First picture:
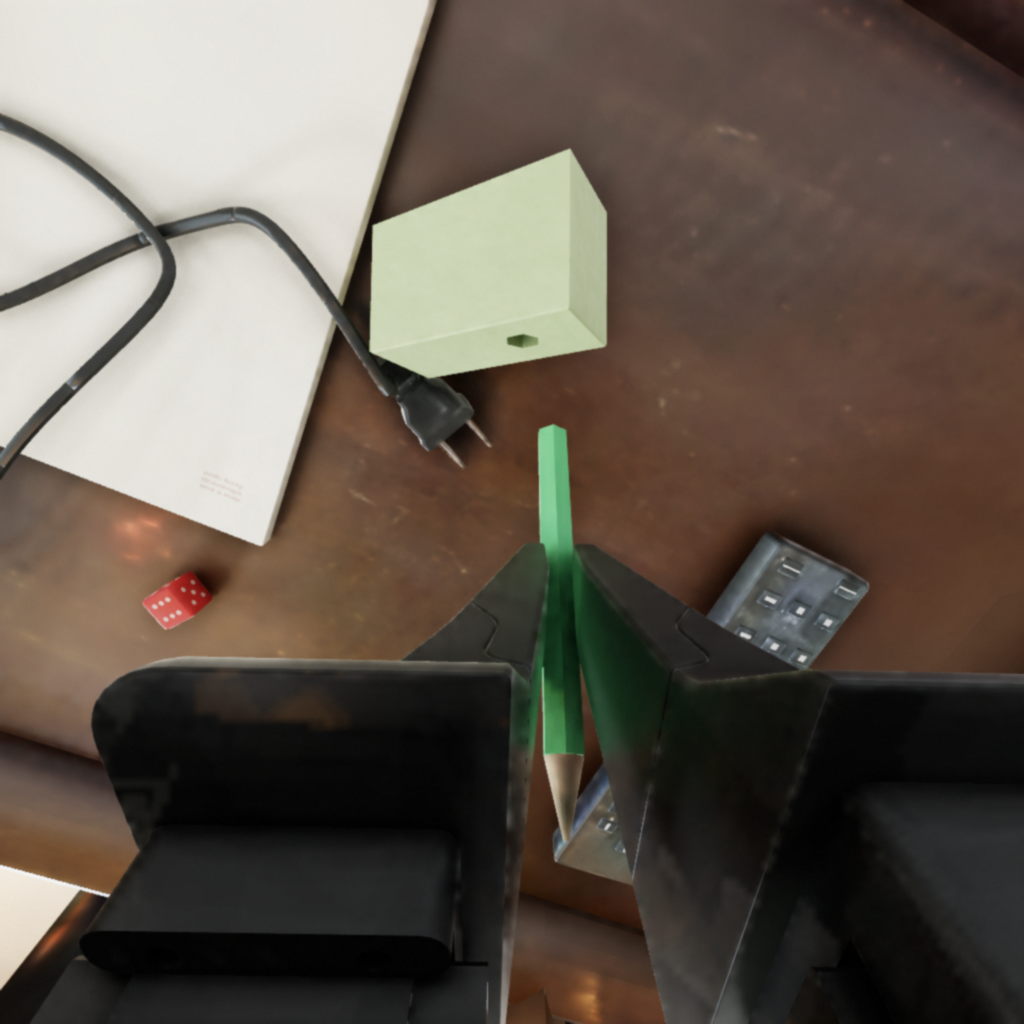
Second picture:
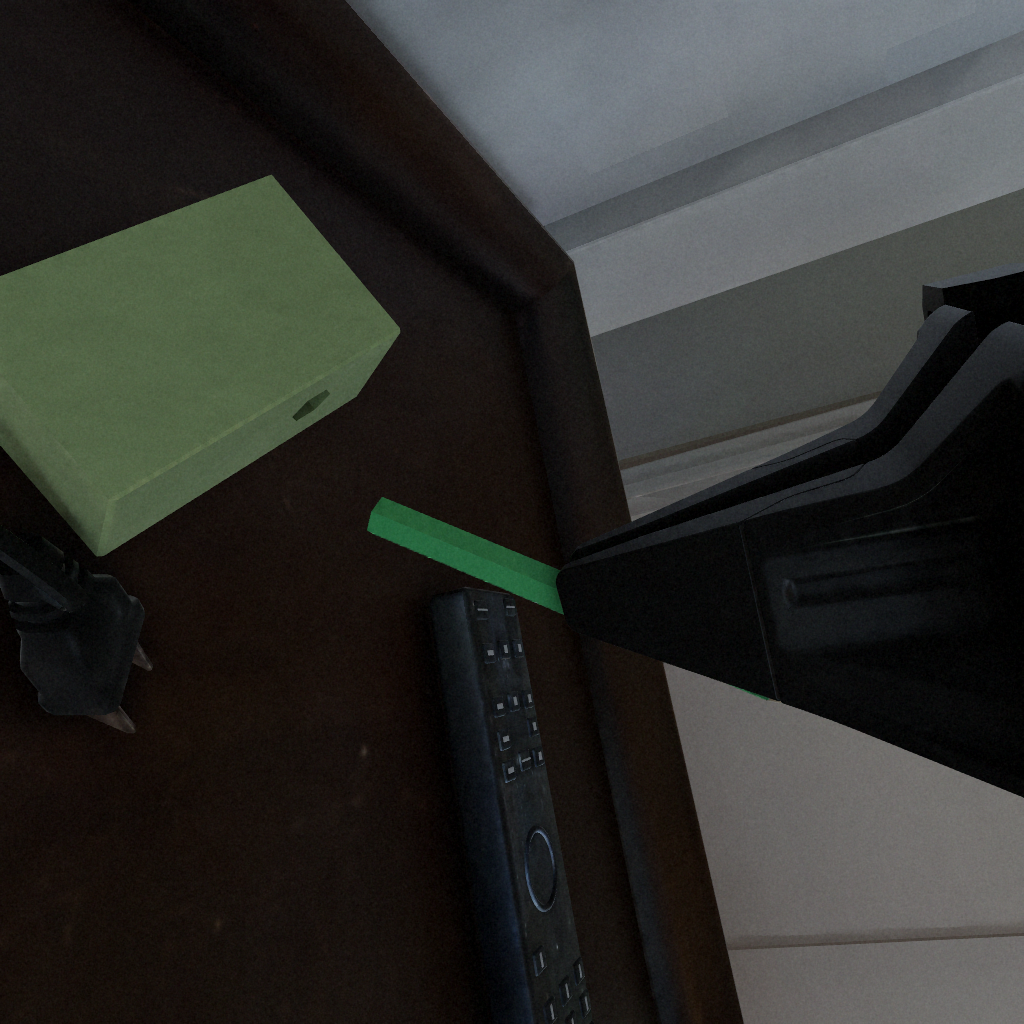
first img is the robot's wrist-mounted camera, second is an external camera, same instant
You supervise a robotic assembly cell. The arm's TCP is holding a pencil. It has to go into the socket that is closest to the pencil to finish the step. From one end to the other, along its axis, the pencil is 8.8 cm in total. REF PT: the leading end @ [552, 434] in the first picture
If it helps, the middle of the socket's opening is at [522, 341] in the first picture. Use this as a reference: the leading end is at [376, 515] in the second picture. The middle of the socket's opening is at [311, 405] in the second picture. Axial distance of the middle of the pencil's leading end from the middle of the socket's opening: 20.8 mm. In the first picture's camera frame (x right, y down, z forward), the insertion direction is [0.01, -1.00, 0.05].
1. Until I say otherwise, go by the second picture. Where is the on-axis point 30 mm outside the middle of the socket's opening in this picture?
[425, 539]

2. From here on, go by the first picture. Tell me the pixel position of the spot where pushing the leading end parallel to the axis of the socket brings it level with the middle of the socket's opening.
[552, 355]

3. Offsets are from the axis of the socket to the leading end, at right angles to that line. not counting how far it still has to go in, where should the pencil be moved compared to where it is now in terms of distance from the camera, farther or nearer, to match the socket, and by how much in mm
nearer, 9.5 mm

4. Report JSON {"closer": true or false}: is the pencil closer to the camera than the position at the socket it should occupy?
{"closer": false}

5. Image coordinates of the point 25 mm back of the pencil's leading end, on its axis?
[554, 515]

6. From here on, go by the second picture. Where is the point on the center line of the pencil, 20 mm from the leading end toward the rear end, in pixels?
[474, 556]

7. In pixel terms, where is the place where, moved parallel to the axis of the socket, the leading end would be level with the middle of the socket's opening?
[303, 428]

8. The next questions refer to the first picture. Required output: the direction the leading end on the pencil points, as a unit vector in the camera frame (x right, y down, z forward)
[0.02, -0.83, 0.55]

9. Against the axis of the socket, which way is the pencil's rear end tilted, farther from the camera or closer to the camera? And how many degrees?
30.7 deg closer

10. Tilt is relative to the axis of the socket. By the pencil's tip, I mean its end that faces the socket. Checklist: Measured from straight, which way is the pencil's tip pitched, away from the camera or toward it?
The tip is pitched 30.7° away from the camera.

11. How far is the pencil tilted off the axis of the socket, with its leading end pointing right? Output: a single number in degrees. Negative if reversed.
-1.1

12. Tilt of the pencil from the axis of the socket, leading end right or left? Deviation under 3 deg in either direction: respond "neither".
neither

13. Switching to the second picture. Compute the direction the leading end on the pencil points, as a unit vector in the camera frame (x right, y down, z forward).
[-0.91, -0.37, 0.19]

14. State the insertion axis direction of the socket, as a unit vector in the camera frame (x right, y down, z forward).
[-0.64, -0.77, -0.04]

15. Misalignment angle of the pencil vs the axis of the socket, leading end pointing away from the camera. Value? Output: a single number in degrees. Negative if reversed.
+17.4

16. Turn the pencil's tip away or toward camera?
toward
